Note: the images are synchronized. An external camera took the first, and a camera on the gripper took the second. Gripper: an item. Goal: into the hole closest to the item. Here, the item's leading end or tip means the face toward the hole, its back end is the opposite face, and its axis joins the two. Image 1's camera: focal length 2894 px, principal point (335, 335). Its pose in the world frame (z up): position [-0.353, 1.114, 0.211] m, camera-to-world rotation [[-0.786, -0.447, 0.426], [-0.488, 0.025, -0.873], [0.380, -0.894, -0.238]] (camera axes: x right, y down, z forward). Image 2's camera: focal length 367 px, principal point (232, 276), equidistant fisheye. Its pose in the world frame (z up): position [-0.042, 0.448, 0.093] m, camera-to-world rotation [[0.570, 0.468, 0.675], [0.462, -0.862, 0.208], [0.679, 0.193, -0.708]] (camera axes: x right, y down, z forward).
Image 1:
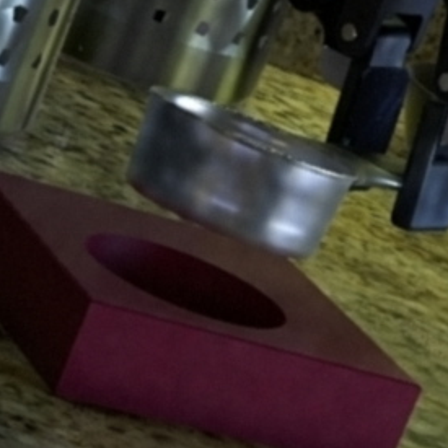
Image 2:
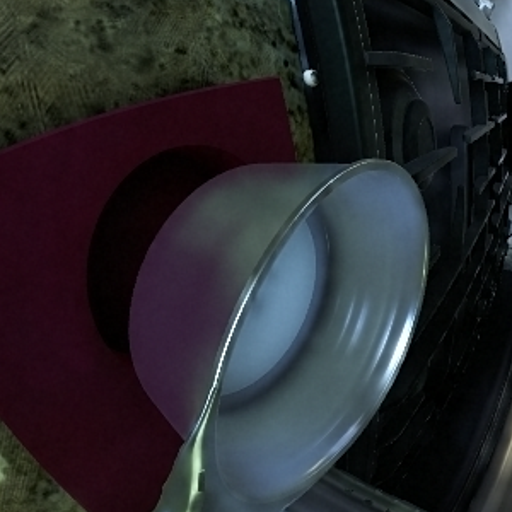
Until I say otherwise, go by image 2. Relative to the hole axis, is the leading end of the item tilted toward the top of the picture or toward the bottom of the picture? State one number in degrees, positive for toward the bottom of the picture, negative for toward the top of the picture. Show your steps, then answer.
Leading end at (247, 300)
20 mm back along its center line: (328, 338)
If it were straight, that would be at (331, 328)
The difference has a component of 10.9 px toward the bottom of the picture
At about 5.96 px/mm, that's 10.9 / 5.96 = 1.8 mm
Its back end leans asin(1.8 / 20) = 5° that way, so its leading end points toward the top of the picture
So: -5

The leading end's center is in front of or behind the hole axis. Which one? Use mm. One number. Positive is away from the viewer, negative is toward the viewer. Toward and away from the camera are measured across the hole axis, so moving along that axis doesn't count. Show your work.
Image 2: leading end at (247, 300), hole at (201, 267)
Image 1: leading end at (217, 220), hole at (185, 280)
Let g be the gap along the axis, d the offset away from image 2's camera, and s the offset downward in image 2
s ≈ 3.8 mm
In image 2 it looks 10.6 mm out along the axis: 0.64 g + 0.77 d - 0.03 s = 10.6
In image 1 it looks 17.9 mm out along the axis: 0.97 g + 0.06 d + 0.23 s = 17.9
Solving: g = 17.6 mm, d = -0.7 mm
So: -0.7
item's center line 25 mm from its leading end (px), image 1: (254, 133)
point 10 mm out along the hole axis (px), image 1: (199, 246)
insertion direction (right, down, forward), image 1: [-0.38, 0.89, 0.24]
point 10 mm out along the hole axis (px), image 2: (230, 275)
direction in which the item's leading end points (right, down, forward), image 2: [-0.65, -0.28, 0.70]
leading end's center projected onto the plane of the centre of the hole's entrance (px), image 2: (194, 282)
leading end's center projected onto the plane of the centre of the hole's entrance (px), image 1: (192, 279)

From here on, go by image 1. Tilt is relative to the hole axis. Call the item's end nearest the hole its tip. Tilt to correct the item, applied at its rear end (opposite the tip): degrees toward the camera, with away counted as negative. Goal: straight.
5°
